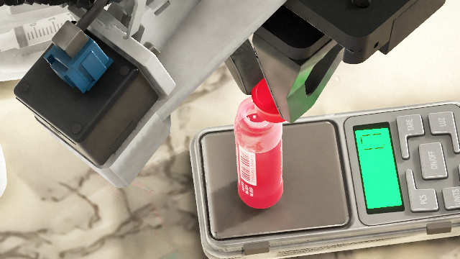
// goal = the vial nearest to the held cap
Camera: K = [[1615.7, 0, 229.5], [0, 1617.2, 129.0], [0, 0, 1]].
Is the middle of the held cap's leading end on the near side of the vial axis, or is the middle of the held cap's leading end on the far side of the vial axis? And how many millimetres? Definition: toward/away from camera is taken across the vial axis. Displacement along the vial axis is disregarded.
3.7 mm to the near side
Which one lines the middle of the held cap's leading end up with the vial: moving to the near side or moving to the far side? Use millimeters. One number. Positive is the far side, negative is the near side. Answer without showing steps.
+3.7
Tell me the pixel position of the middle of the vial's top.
(257, 111)
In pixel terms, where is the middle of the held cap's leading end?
(275, 105)
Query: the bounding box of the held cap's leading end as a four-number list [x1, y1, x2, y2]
[254, 87, 297, 123]
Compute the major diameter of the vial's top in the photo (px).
41
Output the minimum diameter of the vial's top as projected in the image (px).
34
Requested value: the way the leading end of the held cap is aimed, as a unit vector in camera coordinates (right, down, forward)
[0.03, 0.52, 0.85]
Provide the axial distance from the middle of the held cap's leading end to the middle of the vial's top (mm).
9.9
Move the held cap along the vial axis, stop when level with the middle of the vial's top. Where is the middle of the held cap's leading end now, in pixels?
(276, 119)
